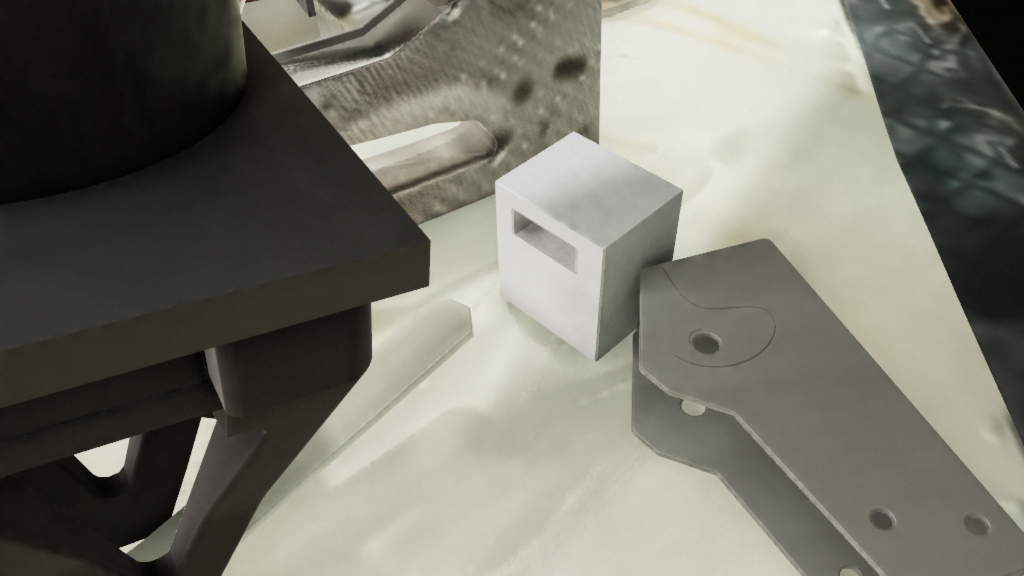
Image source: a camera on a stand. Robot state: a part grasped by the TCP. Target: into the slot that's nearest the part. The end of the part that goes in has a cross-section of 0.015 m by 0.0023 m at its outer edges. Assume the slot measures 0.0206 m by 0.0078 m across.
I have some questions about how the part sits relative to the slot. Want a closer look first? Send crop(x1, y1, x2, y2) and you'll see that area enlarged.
crop(280, 10, 740, 470)
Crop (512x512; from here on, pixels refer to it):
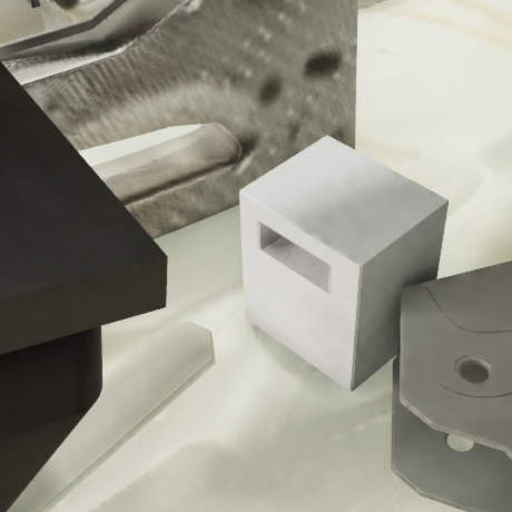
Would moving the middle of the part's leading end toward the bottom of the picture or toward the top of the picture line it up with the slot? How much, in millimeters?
up, 1.7 mm
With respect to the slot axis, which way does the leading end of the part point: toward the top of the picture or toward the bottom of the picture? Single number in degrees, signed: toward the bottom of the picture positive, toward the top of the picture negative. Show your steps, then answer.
Leading end at (205, 329)
30 mm back along its center line: (95, 423)
If it were straight, that would be at (91, 410)
The difference has a component of 12.6 px toward the bottom of the picture
At about 5.16 px/mm, that's 12.6 / 5.16 = 2.4 mm
Its rear end leans asin(2.4 / 30) = 5° that way, so its leading end points toward the top of the picture
So: -5
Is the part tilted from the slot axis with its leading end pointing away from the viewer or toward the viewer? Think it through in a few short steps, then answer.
Leading end at (205, 329)
30 mm back along its center line: (95, 423)
If it were straight, that would be at (91, 410)
The difference has a component of 5.7 px away from the viewer
At about 1.59 px/mm, that's 5.7 / 1.59 = 3.6 mm
Its rear end leans asin(3.6 / 30) = 7° that way, so its leading end points toward the viewer
So: toward
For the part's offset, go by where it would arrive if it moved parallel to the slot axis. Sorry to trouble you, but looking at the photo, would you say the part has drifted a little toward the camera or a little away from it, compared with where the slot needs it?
away
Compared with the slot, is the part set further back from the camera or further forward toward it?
Further back
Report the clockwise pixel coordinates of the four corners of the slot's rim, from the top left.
(260, 222), (329, 265), (328, 292), (260, 248)
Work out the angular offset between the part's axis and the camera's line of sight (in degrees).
71°
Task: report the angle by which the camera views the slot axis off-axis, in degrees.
57°
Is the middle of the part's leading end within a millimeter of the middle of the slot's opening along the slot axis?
no
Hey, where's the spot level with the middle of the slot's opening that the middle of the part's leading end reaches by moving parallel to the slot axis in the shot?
(293, 266)
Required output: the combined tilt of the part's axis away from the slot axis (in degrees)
8°
